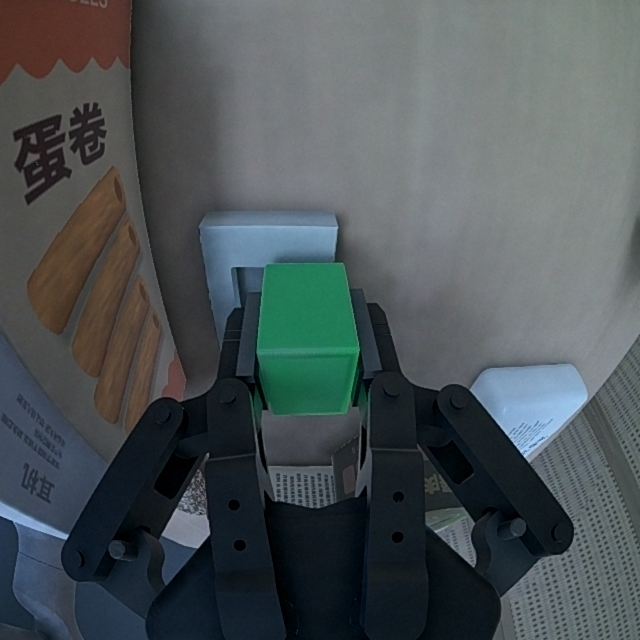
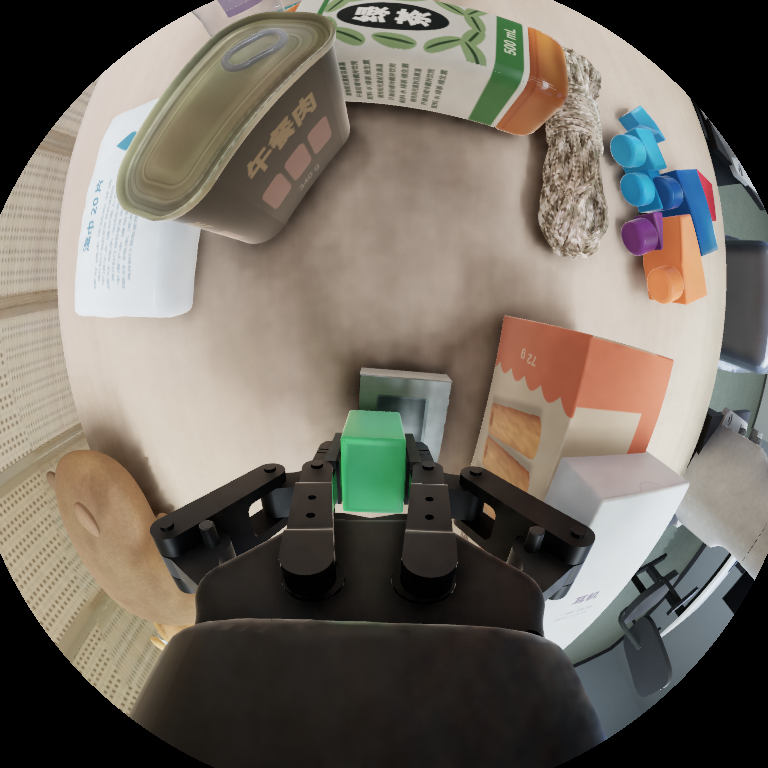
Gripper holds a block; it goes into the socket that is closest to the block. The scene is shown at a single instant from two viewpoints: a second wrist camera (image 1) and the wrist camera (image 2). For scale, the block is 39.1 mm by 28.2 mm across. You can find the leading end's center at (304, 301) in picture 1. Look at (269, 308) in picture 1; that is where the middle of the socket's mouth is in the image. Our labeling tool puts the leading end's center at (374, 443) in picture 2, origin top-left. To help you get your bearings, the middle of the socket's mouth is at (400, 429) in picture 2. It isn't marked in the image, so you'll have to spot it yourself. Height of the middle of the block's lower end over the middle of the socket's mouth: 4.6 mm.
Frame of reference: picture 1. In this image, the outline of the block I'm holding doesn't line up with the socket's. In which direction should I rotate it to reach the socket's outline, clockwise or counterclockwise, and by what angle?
Clockwise, 3°.
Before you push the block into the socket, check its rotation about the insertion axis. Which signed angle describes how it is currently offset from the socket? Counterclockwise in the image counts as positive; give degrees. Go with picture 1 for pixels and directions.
+3°
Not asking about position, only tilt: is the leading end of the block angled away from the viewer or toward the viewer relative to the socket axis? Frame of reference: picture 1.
toward
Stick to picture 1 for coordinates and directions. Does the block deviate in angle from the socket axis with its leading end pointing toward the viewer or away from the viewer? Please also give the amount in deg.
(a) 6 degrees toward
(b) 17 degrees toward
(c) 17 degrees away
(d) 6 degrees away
a
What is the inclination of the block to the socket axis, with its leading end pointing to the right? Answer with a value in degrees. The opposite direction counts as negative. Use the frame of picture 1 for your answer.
0
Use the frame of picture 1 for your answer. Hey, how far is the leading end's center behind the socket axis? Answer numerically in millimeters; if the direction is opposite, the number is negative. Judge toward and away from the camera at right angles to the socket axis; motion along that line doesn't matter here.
-7.5
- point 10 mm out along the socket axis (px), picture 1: (268, 324)
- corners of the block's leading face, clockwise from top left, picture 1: (264, 262), (344, 260), (337, 332), (273, 334)
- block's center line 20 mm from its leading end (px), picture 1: (306, 340)
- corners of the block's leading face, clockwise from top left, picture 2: (349, 409), (401, 410), (397, 473), (349, 472)
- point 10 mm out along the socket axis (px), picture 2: (401, 437)
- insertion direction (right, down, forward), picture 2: [-0.01, -0.30, 0.95]
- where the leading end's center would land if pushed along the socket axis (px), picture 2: (374, 439)
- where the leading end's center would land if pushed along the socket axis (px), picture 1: (304, 294)
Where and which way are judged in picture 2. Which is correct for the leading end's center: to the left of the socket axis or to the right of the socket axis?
left
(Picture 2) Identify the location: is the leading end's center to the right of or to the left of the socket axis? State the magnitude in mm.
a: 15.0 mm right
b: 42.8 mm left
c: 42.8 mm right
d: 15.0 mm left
d
